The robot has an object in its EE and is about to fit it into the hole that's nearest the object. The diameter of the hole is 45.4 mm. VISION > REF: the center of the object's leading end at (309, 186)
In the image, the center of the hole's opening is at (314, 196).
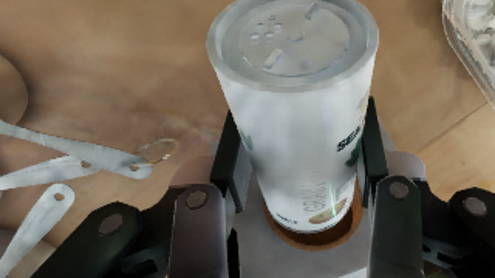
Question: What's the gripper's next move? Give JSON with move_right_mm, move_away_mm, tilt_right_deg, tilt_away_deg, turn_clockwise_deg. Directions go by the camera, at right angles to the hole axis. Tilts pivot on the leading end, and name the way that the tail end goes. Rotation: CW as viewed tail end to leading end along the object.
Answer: {"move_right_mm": 3.5, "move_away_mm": 1.3, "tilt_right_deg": 7, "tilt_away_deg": 4, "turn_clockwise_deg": 0}
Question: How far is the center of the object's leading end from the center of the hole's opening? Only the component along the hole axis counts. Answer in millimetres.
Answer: 11.5 mm
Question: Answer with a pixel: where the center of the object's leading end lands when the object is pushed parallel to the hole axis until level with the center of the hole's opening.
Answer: (307, 197)
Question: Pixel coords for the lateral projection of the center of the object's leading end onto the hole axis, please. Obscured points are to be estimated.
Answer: (317, 185)
